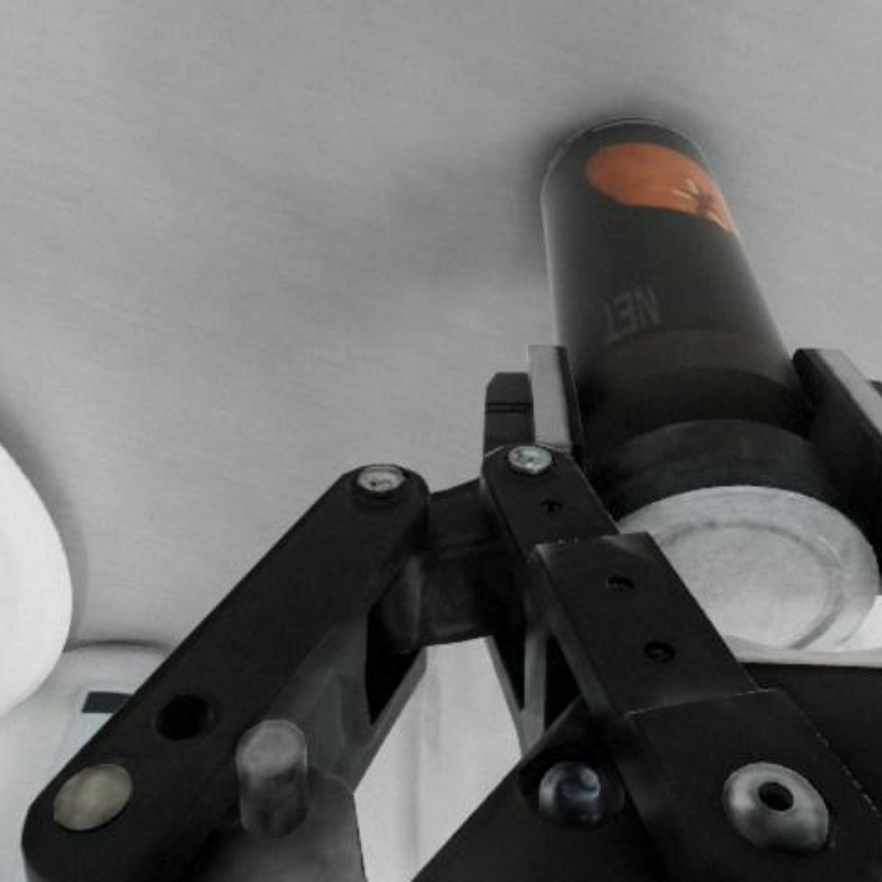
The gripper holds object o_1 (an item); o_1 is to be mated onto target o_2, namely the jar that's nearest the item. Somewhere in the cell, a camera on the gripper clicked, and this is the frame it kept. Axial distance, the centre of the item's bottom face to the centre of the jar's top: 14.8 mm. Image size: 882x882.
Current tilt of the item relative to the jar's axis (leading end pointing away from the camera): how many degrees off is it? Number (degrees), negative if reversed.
0.5

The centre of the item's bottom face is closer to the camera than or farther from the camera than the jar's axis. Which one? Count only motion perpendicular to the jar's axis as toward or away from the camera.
Closer

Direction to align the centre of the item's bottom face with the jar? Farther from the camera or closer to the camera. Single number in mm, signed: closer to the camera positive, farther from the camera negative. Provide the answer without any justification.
-3.4
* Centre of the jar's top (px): [694, 463]
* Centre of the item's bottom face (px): [705, 522]
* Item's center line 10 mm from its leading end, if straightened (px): [719, 580]
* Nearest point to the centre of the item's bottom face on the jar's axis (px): [712, 537]
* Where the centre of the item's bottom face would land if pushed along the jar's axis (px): [686, 449]
